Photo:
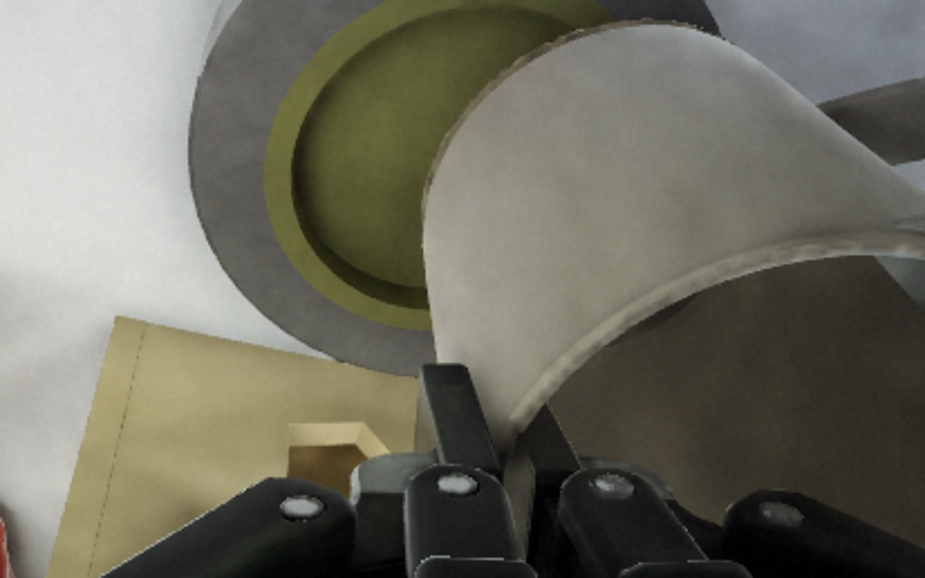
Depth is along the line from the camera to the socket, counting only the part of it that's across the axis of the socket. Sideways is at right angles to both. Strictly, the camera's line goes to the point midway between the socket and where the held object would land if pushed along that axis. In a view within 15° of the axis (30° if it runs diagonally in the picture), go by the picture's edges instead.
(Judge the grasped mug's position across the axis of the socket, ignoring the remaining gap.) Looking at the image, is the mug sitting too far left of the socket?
No

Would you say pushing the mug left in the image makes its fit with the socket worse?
No

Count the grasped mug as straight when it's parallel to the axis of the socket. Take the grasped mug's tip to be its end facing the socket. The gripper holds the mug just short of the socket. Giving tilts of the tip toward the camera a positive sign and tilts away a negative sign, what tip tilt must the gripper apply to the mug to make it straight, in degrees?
+4°

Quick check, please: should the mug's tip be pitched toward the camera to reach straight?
Yes

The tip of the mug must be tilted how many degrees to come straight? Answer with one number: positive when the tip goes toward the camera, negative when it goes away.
+4°

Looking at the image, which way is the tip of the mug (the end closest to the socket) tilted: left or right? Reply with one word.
left

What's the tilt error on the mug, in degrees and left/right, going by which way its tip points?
3° left
